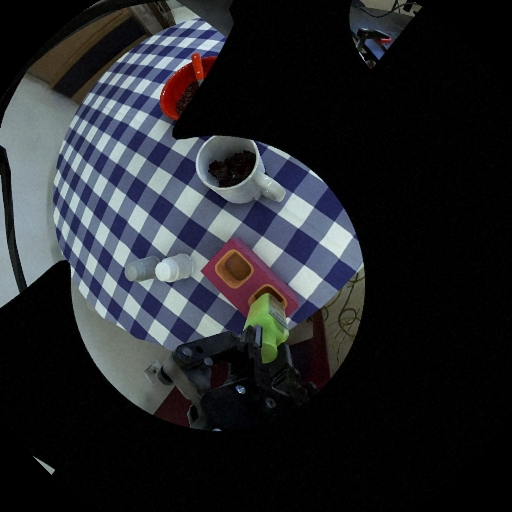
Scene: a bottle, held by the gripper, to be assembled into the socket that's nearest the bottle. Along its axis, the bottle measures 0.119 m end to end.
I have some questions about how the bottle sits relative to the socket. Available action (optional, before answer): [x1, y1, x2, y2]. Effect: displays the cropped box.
[210, 250, 330, 370]
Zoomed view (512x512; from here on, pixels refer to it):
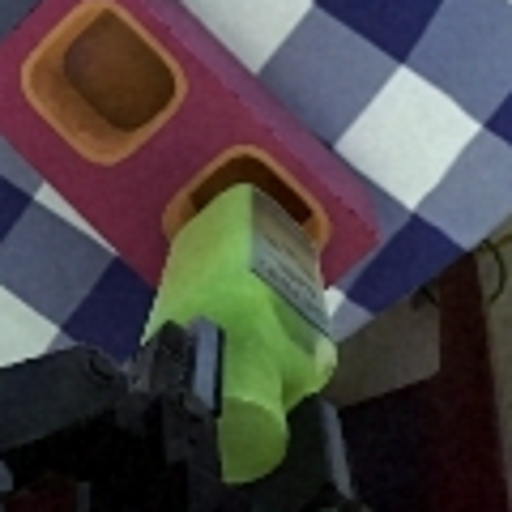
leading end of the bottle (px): x=243, y=251
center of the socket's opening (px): x=246, y=226
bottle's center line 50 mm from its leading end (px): x=241, y=316
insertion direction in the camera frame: [0.13, -0.09, 0.99]
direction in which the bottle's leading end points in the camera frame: [0.06, -0.11, 0.99]
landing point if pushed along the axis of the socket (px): x=244, y=248
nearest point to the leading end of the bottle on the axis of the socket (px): x=245, y=229

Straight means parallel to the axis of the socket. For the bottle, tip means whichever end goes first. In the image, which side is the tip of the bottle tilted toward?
Left

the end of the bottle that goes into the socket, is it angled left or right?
left

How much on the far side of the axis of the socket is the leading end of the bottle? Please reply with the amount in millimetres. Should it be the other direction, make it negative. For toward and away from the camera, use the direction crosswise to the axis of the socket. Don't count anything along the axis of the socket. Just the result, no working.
+7.5
